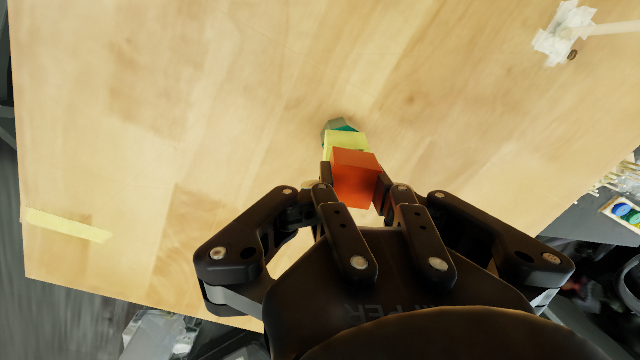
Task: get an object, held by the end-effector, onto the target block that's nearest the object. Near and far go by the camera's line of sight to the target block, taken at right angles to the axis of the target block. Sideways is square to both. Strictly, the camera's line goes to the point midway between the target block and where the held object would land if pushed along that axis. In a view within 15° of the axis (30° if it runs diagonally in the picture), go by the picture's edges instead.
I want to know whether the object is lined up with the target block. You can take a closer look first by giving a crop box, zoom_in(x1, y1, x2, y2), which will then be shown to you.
zoom_in(310, 110, 410, 210)
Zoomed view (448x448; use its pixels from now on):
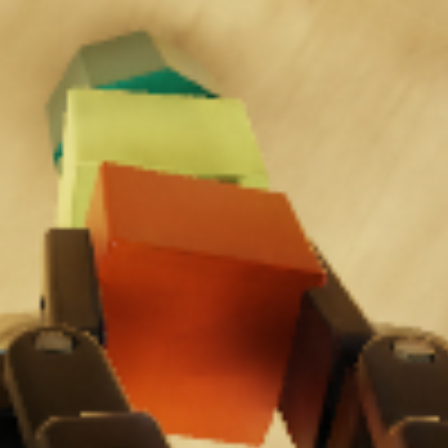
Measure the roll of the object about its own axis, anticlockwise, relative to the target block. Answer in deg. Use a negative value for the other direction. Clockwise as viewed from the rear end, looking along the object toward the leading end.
-7
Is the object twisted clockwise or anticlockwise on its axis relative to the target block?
Clockwise
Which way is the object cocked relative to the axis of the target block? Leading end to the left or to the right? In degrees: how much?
Right, 3°
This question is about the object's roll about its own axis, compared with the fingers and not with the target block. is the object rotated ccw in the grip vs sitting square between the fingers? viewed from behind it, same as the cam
no
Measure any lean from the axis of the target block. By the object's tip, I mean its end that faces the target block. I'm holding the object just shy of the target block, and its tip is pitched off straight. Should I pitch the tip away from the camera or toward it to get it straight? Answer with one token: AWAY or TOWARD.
AWAY
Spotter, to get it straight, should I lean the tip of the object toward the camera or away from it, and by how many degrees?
Away from the camera, 5°
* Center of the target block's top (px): (163, 244)
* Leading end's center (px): (170, 258)
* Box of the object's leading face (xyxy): [58, 157, 290, 348]
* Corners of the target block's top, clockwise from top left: (75, 161), (273, 175), (245, 321), (59, 310)
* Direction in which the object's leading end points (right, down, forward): [-0.03, -0.54, 0.84]
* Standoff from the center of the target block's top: 6 mm
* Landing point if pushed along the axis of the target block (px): (165, 245)
